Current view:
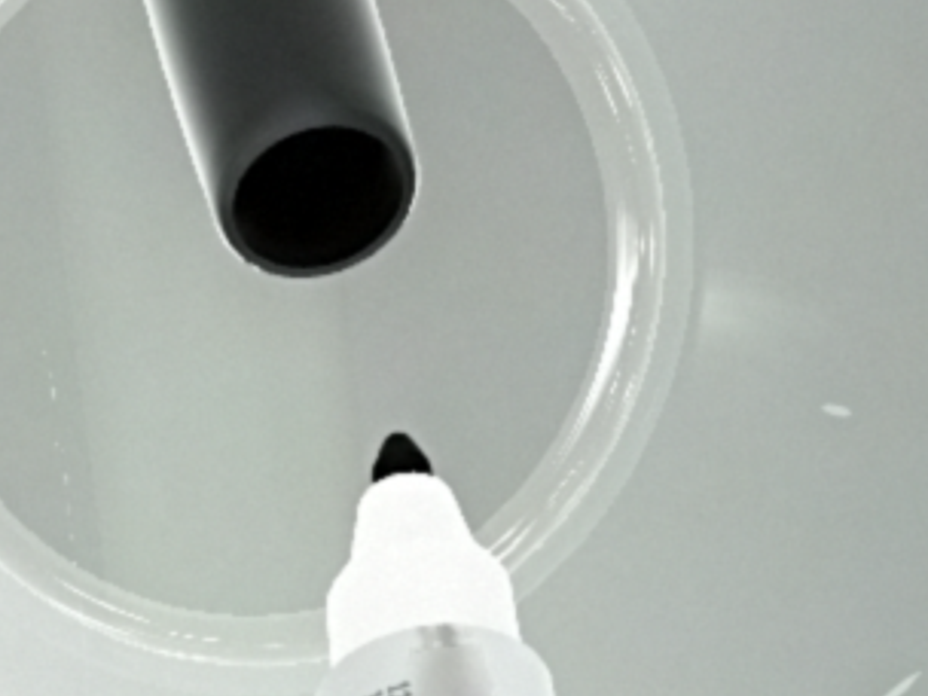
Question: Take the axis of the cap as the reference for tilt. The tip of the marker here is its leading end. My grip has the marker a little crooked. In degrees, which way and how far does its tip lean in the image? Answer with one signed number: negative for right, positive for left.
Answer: -7°
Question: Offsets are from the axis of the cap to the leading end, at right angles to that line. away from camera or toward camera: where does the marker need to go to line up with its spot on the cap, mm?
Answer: away from camera, 3.3 mm
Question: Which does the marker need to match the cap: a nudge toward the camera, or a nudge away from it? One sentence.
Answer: It needs a nudge away from the camera.
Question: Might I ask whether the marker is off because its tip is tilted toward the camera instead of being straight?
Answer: Yes
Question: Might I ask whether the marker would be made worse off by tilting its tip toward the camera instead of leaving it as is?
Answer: Yes
